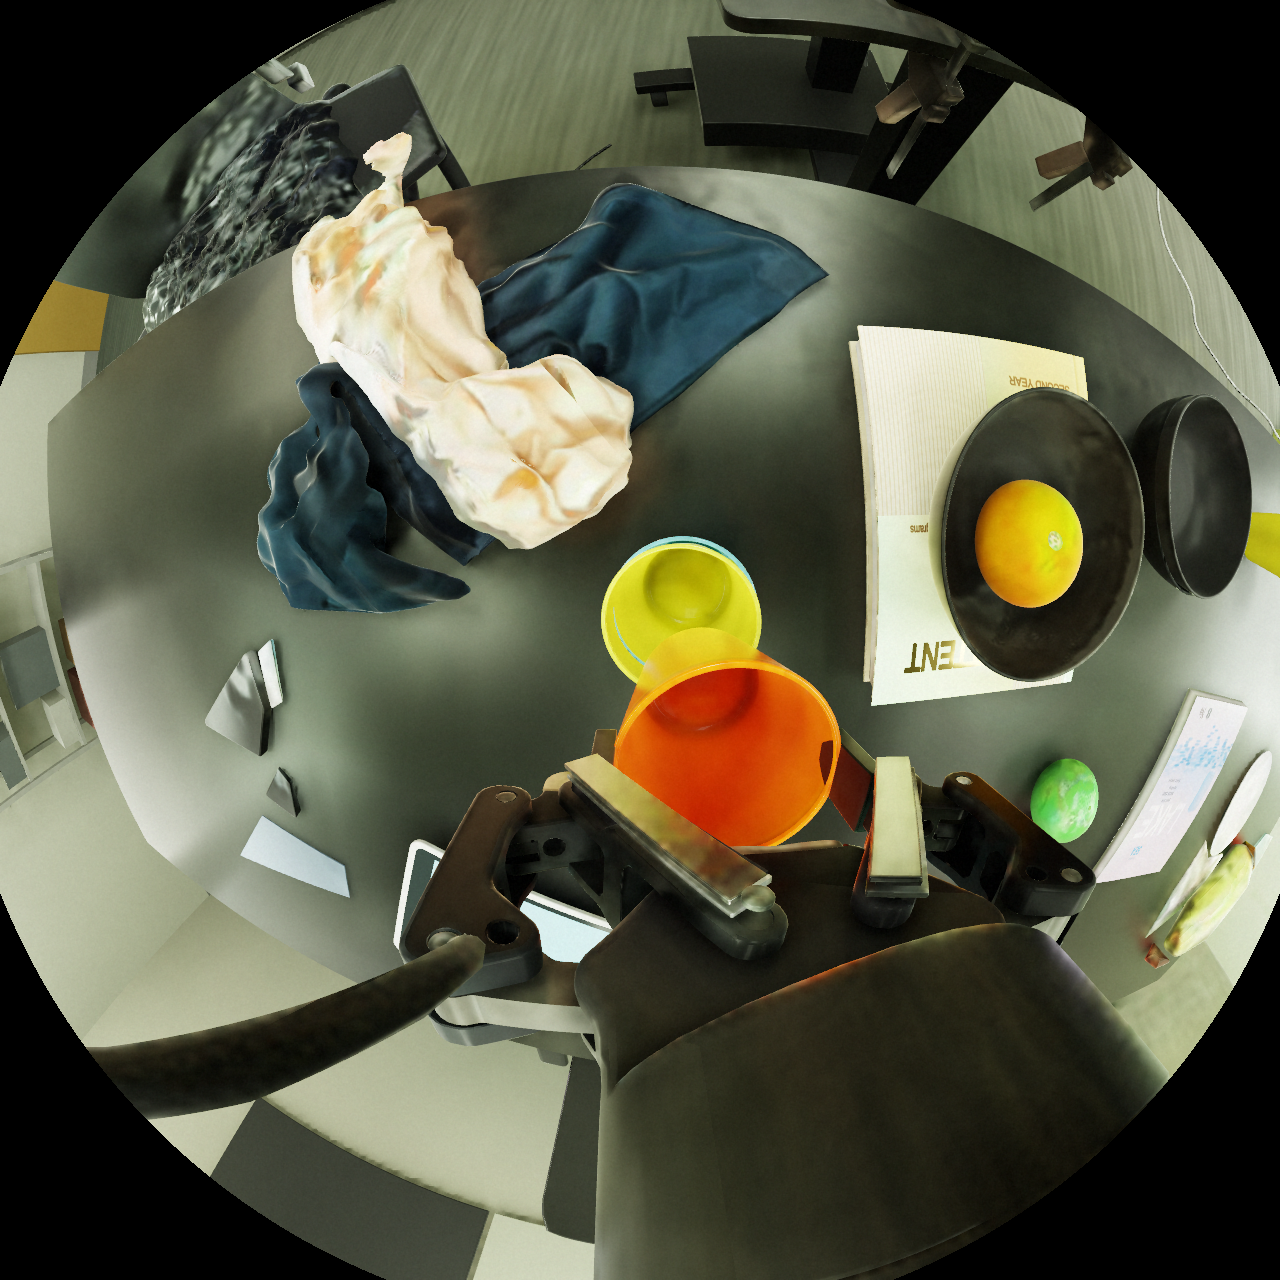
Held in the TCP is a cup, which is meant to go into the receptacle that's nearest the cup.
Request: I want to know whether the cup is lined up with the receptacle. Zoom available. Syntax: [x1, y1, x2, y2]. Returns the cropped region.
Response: [510, 450, 910, 850]
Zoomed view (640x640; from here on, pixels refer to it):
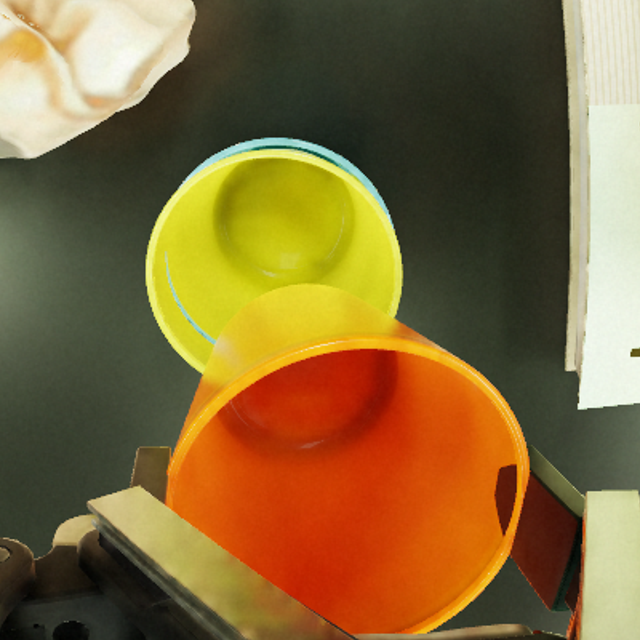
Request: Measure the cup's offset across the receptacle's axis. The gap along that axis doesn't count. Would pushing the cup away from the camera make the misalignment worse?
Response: Yes
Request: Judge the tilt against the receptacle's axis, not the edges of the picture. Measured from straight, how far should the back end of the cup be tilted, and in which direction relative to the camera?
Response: 4°, away from the camera
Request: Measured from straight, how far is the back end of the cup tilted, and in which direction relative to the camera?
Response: 4°, toward the camera
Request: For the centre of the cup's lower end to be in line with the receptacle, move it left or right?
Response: Left
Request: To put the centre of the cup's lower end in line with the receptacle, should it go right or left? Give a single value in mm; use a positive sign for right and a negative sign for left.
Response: -11.6
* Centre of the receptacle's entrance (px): (272, 279)
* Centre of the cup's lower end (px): (302, 371)
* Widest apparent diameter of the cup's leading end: 171 px
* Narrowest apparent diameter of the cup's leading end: 157 px
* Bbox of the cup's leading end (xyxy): [216, 288, 385, 447]
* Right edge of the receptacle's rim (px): (395, 291)
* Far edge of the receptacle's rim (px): (262, 390)
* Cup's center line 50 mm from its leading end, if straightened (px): (297, 455)
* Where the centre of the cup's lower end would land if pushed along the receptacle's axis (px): (302, 362)
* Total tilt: 9°
